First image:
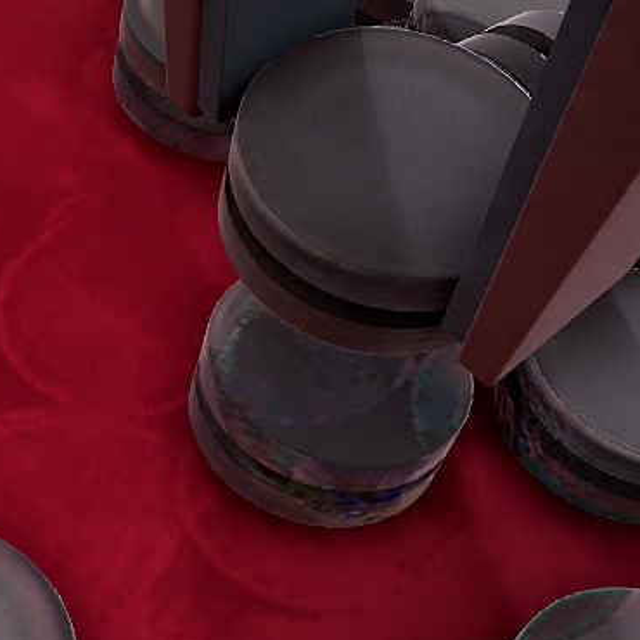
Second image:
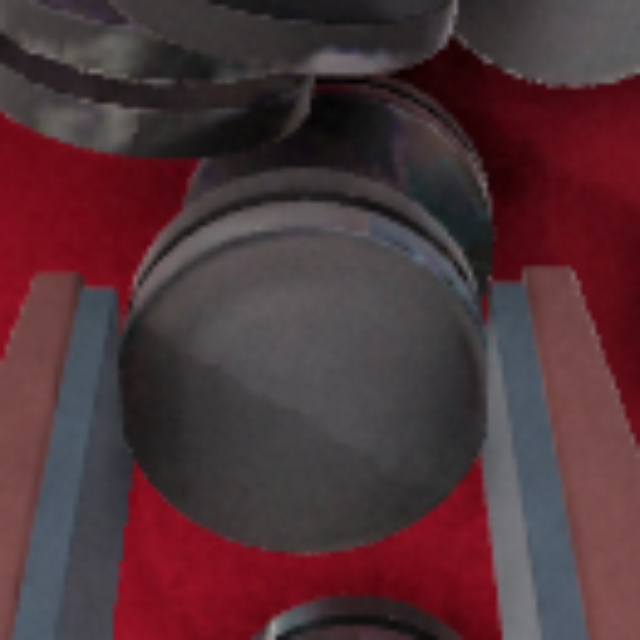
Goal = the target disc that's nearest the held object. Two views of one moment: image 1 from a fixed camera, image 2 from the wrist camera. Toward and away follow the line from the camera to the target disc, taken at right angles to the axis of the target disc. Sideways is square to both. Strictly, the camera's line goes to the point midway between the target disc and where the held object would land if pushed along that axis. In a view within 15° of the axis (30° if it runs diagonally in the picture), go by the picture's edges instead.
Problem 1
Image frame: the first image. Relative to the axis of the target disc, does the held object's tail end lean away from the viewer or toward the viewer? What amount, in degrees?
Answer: Toward, 8°

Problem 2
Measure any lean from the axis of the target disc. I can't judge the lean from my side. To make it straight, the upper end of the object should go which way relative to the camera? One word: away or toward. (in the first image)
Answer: away

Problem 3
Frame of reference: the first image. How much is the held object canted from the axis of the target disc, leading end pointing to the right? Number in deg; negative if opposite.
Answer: 0
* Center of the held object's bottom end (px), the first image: (369, 229)
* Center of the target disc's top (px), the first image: (341, 355)
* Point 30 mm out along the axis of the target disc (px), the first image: (422, 163)
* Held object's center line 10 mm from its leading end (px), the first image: (393, 165)
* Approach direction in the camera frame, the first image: [-0.15, 0.56, 0.82]
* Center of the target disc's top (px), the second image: (335, 248)
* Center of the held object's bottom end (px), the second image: (304, 330)
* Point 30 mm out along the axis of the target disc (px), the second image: (321, 354)
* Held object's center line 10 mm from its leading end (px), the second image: (304, 383)
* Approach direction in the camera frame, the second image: [0.00, -0.33, 0.94]
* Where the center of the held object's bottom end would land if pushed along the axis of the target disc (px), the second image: (315, 262)
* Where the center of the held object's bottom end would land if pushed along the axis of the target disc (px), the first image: (320, 350)
